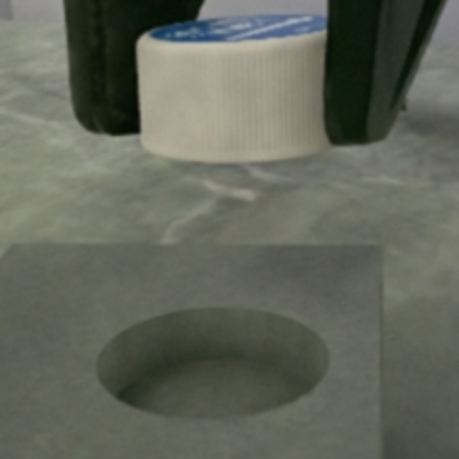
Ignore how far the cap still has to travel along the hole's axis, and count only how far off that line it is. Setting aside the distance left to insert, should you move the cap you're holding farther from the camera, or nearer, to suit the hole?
Nearer

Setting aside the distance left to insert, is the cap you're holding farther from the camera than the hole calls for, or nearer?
Farther

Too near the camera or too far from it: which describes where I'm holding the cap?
Too far from it.

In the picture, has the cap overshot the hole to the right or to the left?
It has overshot to the right.

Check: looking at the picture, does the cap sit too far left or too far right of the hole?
Too far right

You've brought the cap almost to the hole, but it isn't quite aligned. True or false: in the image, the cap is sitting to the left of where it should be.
False

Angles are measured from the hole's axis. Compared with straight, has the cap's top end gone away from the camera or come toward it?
Away

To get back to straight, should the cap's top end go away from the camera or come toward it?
Toward
